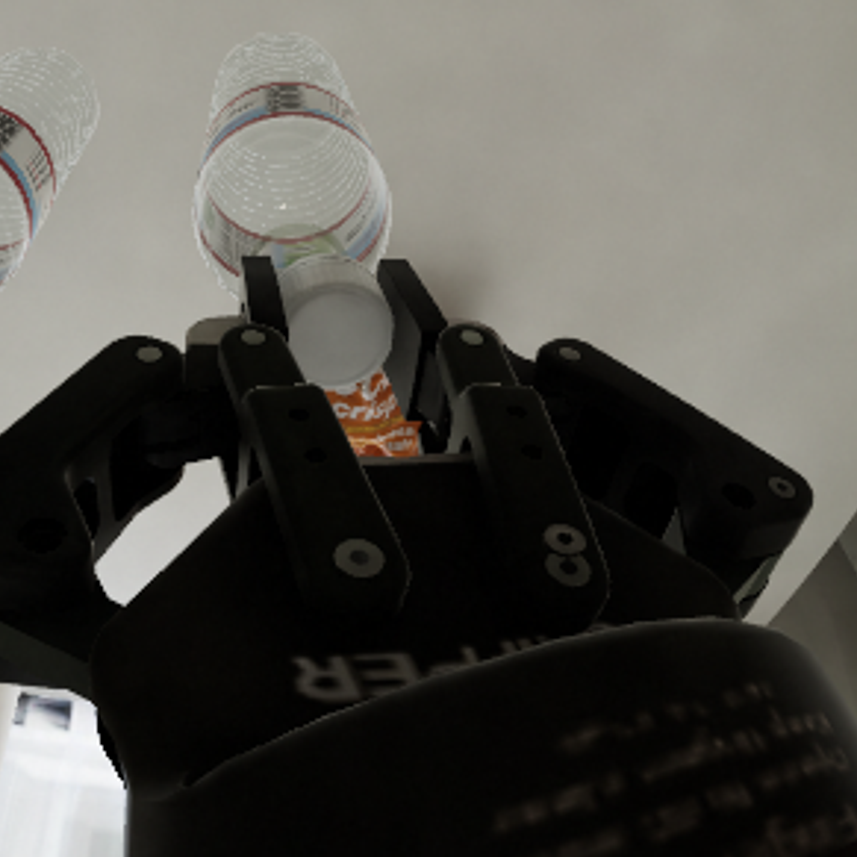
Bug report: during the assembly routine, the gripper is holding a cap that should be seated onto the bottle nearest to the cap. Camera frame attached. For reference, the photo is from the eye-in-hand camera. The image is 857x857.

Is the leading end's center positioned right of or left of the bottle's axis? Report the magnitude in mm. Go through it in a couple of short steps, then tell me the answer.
Leading end at [324, 308], bottle at [297, 272]
Gap along the axis ≈ 34.3 mm
Pushed straight on, it lands at [314, 239]
Its miss has a component of 20.5 px right
Scale that way ≈ 3.6 px/mm
Offset = 20.5 / 3.6 = 5.7 mm
=> 5.7 mm right
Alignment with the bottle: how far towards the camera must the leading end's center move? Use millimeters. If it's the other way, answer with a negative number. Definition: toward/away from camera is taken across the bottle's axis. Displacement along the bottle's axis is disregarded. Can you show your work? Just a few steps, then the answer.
Leading end at [324, 308], bottle at [297, 272]
Gap along the axis ≈ 34.3 mm
Pushed straight on, it lands at [314, 239]
Its miss has a component of 31.4 px closer to the camera
Scale that way ≈ 3.13 px/mm
Offset = 31.4 / 3.13 = 10.0 mm
=> -10.0
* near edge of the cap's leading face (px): [318, 253]
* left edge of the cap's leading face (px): [264, 317]
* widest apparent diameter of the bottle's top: 105 px
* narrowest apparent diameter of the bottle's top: 90 px
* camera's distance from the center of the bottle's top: 20.5 cm
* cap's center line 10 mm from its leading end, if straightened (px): [327, 333]
